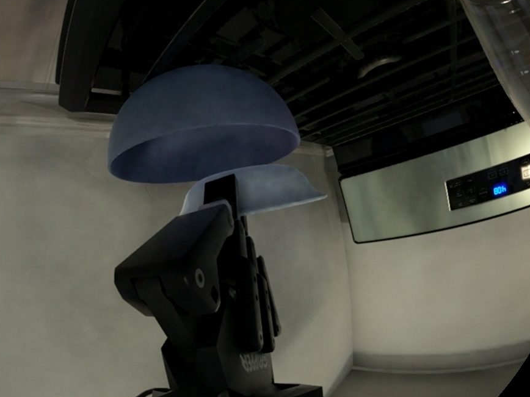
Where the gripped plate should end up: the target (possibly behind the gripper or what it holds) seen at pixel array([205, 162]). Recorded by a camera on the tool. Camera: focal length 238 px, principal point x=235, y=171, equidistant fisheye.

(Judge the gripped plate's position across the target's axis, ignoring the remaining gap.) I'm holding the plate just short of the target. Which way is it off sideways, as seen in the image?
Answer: Right.

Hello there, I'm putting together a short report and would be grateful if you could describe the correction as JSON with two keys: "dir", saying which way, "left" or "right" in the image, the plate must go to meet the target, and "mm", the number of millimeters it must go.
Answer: {"dir": "left", "mm": 31}

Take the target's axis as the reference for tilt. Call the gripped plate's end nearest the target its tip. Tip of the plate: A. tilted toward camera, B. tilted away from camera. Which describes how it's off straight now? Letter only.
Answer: A
